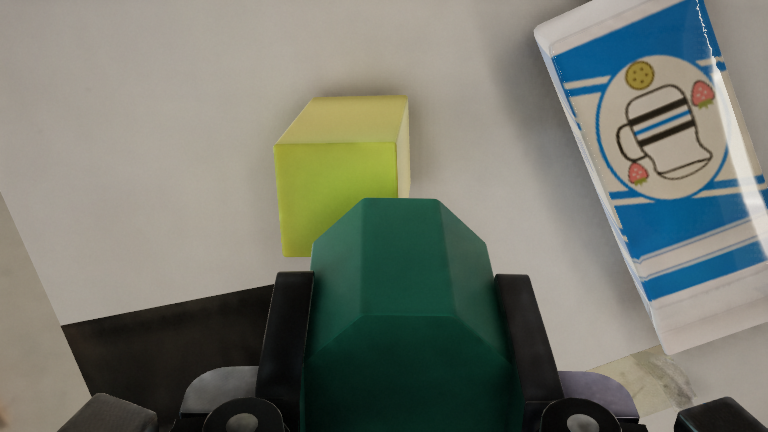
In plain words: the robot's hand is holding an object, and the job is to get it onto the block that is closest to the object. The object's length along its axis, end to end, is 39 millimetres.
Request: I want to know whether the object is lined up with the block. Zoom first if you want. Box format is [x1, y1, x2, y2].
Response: [170, 12, 590, 432]
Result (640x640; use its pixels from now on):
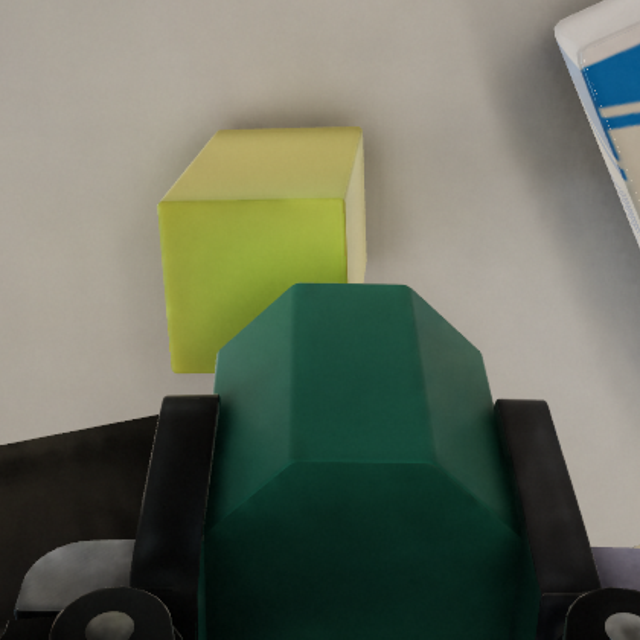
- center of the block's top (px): (254, 289)
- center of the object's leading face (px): (350, 396)
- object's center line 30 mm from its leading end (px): (358, 538)
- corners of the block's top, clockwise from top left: (154, 201), (346, 197), (351, 375), (169, 376)
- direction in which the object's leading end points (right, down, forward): [-0.02, -0.51, 0.86]
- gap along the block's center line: 22.5 mm
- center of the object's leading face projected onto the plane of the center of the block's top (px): (357, 340)
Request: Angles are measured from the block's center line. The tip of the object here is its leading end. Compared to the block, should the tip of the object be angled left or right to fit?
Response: Right.
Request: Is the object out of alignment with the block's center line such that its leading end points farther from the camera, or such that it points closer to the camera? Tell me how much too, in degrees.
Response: closer, 10 degrees
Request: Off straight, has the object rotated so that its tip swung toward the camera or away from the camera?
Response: Toward the camera
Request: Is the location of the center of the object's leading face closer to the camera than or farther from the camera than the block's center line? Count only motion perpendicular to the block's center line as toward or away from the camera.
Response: farther
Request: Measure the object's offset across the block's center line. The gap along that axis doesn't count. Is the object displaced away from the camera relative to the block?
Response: Yes
